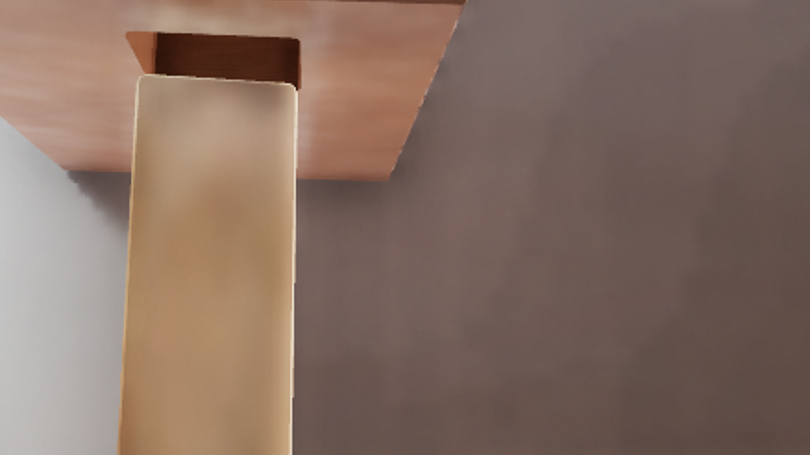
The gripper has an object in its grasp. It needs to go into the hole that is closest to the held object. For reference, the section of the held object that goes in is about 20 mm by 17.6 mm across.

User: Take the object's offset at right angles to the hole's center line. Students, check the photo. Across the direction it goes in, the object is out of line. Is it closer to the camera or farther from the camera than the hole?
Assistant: Farther
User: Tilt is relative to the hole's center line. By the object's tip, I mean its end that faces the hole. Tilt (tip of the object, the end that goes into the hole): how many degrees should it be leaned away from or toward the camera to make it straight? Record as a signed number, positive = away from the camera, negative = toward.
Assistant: 2°
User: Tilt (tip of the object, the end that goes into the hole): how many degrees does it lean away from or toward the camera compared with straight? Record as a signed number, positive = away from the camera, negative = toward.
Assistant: -2°
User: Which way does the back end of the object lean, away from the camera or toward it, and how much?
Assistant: Away from the camera, 2 degrees.
